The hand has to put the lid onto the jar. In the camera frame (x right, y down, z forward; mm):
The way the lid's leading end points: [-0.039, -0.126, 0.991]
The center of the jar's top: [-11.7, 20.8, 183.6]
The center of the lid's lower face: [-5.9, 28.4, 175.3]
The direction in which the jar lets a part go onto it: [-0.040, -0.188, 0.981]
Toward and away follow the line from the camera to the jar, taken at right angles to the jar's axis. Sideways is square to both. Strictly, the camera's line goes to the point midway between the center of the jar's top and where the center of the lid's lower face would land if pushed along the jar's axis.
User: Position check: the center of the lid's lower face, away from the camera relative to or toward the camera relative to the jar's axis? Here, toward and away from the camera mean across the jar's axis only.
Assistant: Away
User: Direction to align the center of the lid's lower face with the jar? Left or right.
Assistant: Left
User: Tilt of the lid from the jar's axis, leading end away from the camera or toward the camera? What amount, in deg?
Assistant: 3.6° away
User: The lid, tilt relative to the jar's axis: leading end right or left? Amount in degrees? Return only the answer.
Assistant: 0.2° right
